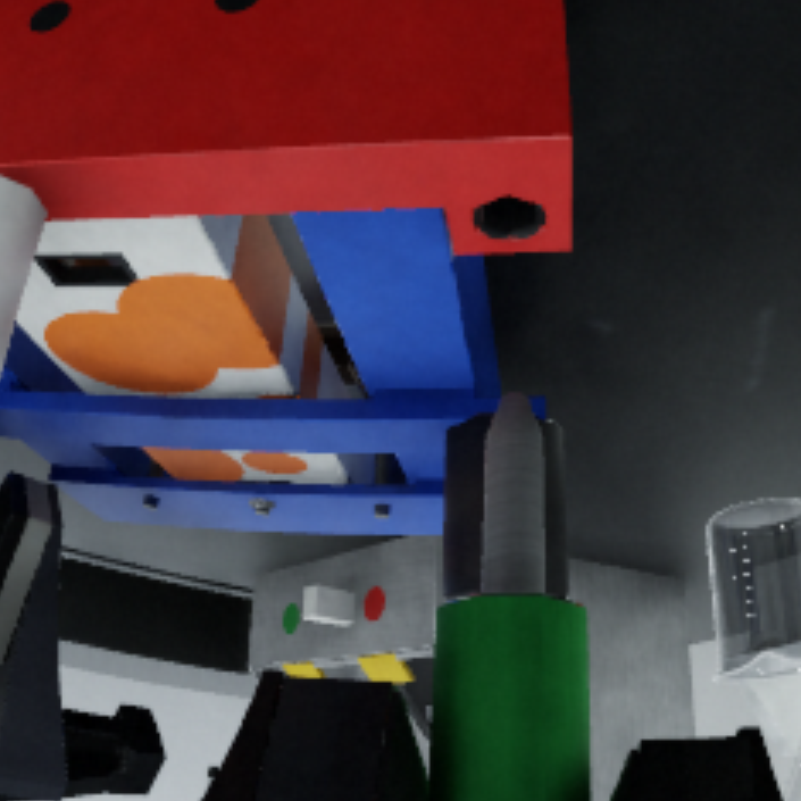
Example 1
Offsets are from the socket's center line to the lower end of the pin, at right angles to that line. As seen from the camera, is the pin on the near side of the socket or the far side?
near
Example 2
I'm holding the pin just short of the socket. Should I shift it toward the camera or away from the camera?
I should shift it away from the camera.
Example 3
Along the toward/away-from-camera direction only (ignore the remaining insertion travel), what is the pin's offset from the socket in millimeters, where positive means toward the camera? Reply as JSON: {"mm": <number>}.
{"mm": 4.6}
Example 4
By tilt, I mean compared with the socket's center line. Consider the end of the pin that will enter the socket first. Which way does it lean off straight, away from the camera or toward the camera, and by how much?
Away from the camera, 6°
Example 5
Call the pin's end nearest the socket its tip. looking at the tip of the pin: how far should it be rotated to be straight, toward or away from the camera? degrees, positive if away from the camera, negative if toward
-6°
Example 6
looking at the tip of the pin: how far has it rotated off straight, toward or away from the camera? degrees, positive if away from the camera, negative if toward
+6°
